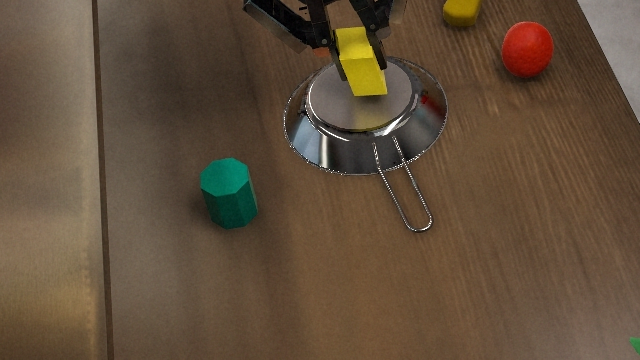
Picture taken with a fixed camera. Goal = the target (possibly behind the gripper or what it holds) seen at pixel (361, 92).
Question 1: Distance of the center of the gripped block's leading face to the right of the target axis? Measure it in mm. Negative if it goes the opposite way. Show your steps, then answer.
Bottom at (368, 79), target at (361, 92)
Gap along the axis ≈ 10.3 mm
Pushed straight on, it lands at (369, 88)
Its miss has a component of 8.6 px to the right
Scale that way ≈ 1.23 px/mm
Offset = 8.6 / 1.23 = 7.0 mm
Answer: 7.0

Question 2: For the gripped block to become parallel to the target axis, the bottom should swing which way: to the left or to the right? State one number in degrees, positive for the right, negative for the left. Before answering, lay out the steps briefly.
Bottom at (368, 79)
30 mm back along its center line: (357, 52)
If it were straight, that would be at (364, 52)
The difference has a component of 6.8 px to the left
At about 1.27 px/mm, that's 6.8 / 1.27 = 5.4 mm
Its upper end leans asin(5.4 / 30) = 10° that way, so its bottom points to the right
Answer: -10

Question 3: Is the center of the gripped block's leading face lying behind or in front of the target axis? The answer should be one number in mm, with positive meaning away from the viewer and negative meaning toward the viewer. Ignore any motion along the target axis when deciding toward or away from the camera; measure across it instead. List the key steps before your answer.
Bottom at (368, 79), target at (361, 92)
Gap along the axis ≈ 10.3 mm
Pushed straight on, it lands at (369, 88)
Its miss has a component of 2.1 px away from the viewer
Scale that way ≈ 0.86 px/mm
Offset = 2.1 / 0.86 = 2.4 mm
Answer: 2.4

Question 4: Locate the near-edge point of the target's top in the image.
(367, 132)

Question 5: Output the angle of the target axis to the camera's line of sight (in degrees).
46 degrees

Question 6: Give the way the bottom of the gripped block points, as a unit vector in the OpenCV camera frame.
[0.31, 0.66, 0.68]
